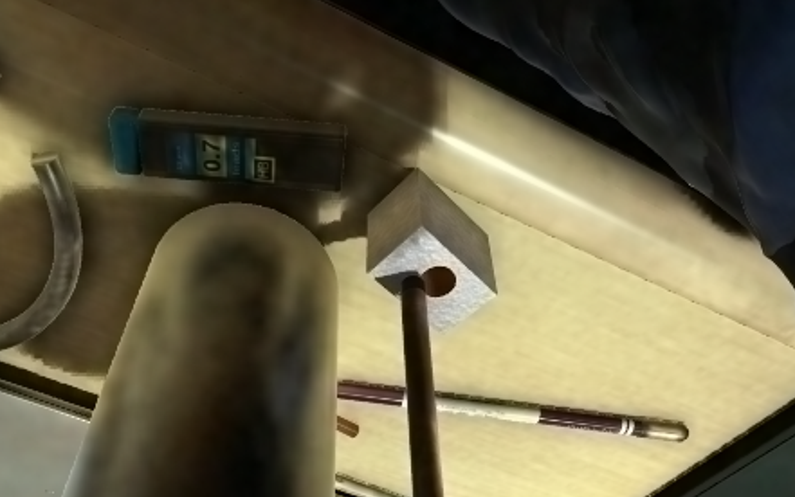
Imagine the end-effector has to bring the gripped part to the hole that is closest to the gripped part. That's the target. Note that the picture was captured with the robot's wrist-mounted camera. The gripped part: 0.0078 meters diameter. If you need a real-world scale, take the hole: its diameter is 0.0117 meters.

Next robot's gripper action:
Swing the gripped part's tail end 4° closer to the camera, pivoting on its leading end. Shift the gripped part 8.0 mm right and 1.9 mm farther from the camera. Then push it straight in.

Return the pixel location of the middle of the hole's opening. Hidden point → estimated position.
(437, 282)

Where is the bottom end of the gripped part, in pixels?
(412, 283)

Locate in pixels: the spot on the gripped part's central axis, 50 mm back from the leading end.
(420, 400)

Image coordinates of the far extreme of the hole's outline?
(438, 297)

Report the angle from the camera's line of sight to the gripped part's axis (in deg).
39°

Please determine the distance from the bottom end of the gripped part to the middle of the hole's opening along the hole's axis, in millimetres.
2.0 mm

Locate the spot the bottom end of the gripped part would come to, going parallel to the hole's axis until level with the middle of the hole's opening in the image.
(412, 279)

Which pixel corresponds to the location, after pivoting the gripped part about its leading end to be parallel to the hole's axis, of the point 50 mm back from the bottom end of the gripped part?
(417, 390)

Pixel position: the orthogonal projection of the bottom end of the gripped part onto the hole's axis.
(437, 285)
